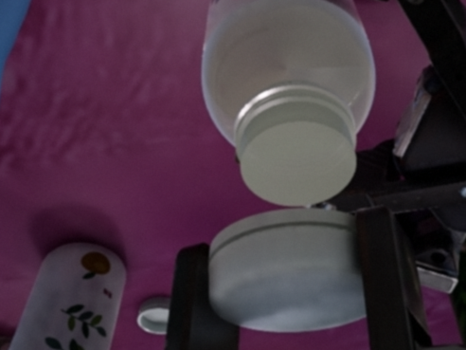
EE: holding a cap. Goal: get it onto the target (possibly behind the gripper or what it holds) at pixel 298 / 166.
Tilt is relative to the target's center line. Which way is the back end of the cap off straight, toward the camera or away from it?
Away from the camera, by 13°.
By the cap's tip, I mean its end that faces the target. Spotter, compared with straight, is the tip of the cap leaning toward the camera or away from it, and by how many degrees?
Toward the camera, 13°
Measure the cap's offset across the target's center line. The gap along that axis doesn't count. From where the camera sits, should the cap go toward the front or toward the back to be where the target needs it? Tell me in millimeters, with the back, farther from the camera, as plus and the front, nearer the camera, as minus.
+12.0 mm
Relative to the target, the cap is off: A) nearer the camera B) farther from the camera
A
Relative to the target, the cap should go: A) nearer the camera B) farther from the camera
B
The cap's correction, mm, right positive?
2.7 mm
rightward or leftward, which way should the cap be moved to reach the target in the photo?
rightward
